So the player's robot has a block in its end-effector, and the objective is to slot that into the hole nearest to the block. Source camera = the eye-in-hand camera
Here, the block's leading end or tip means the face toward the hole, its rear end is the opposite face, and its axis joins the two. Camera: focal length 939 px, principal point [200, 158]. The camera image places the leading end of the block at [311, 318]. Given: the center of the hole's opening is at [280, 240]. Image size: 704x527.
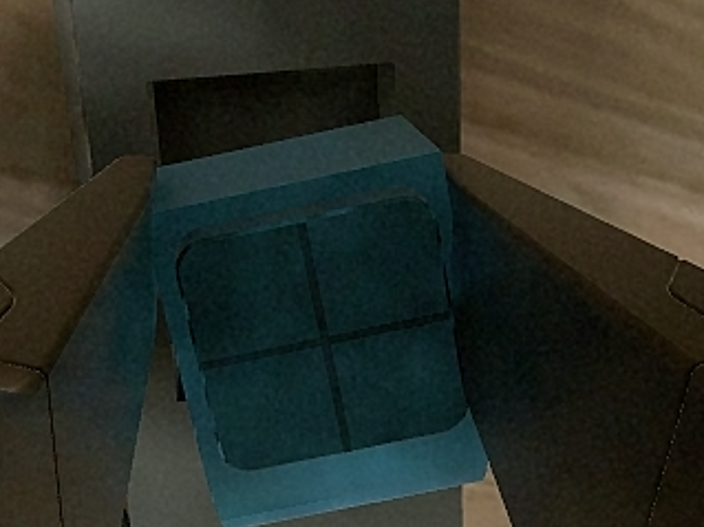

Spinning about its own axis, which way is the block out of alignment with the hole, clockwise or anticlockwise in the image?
It's out anticlockwise.

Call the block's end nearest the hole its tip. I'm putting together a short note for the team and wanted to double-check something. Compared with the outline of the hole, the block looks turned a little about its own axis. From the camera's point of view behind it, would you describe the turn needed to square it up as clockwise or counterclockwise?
Clockwise

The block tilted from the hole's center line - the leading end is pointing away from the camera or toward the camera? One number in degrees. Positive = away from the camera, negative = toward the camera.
2

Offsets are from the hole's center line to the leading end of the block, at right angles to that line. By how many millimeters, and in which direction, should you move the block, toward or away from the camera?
3.0 mm toward the camera

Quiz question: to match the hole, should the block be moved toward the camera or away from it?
Toward it

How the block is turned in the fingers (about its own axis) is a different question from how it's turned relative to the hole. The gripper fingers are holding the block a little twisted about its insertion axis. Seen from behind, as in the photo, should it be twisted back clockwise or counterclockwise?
Clockwise

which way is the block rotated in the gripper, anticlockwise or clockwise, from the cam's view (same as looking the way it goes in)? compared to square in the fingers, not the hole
anticlockwise
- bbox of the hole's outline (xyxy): [145, 62, 402, 402]
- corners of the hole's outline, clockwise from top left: [145, 81], [394, 62], [402, 386], [176, 402]
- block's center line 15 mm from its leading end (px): [327, 371]
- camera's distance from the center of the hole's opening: 14.1 cm
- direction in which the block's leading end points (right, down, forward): [-0.01, -0.24, 0.97]
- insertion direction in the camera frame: [0.00, -0.27, 0.96]
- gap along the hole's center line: 21.5 mm
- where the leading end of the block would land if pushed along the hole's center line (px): [295, 256]
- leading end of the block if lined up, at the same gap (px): [293, 300]
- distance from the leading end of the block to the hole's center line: 3.5 mm
